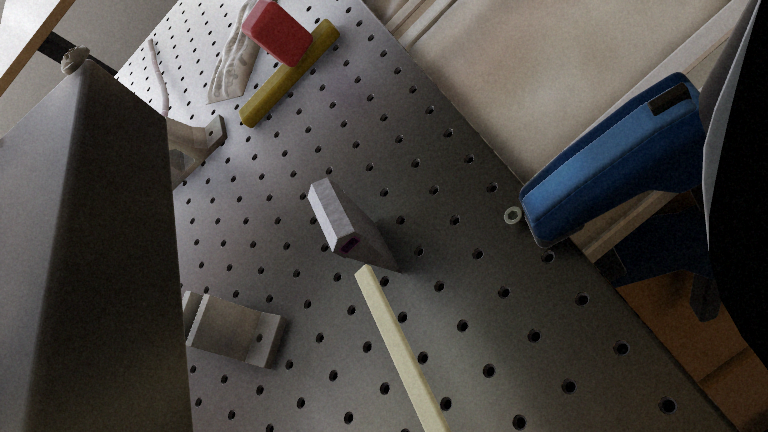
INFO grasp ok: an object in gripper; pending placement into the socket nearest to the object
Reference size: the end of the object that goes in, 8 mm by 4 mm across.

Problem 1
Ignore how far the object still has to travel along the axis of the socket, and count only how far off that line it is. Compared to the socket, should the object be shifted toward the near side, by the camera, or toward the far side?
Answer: Toward the far side, 5.2 mm.
